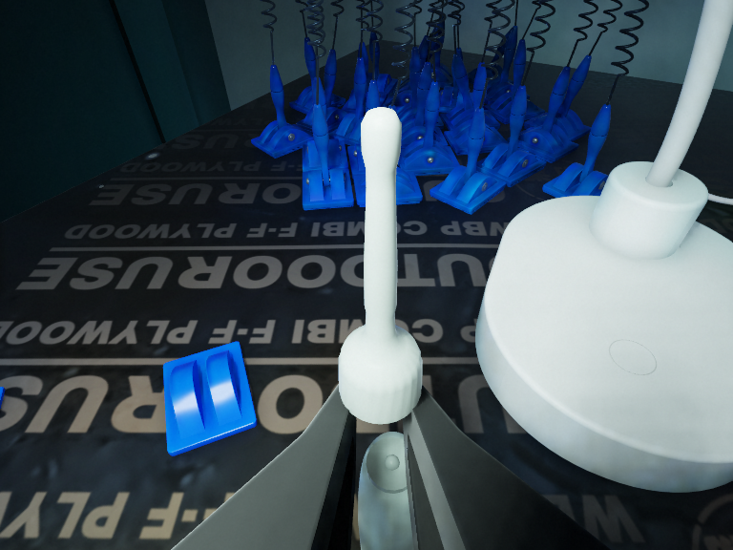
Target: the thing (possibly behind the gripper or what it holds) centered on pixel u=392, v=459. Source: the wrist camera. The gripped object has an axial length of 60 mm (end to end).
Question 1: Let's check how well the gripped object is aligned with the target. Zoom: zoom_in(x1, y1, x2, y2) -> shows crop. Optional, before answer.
zoom_in(240, 290, 460, 510)
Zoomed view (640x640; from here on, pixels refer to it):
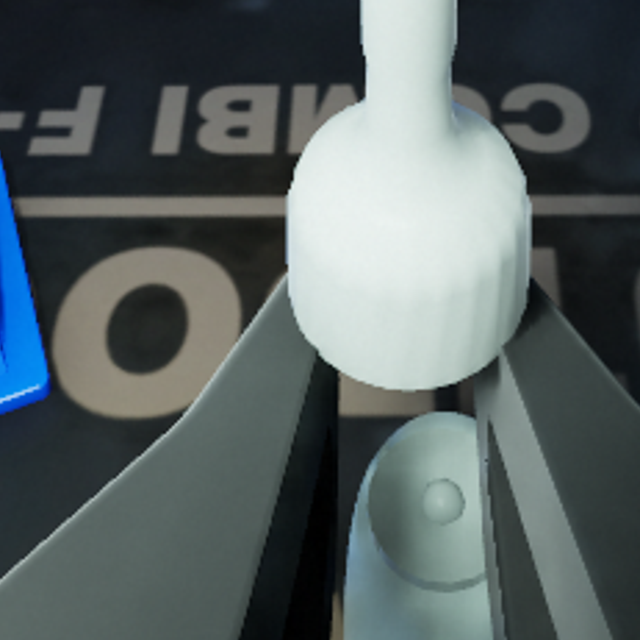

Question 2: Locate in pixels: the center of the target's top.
[443, 494]

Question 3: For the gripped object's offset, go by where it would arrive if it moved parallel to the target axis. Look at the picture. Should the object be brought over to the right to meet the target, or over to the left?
right

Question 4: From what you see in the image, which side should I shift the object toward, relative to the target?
The right

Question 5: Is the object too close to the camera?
No.

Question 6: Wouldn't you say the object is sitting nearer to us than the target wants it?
No

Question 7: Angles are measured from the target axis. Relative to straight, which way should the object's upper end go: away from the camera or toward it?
Its upper end should go toward the camera.

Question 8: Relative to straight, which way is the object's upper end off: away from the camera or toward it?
Its upper end is off away from the camera.

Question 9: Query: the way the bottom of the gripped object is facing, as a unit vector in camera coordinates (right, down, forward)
[0.02, 0.75, 0.66]

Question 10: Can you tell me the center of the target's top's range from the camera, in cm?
11.8 cm

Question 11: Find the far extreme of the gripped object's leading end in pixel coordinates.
[412, 184]

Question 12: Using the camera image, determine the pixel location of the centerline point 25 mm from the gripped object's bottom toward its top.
[408, 50]

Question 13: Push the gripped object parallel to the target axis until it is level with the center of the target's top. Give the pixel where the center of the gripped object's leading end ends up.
[406, 443]

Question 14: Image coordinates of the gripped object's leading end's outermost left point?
[288, 275]

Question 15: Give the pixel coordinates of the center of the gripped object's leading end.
[407, 281]

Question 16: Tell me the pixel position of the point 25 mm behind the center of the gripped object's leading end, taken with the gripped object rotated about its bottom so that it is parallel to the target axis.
[409, 59]

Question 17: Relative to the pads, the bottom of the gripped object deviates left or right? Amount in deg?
0°
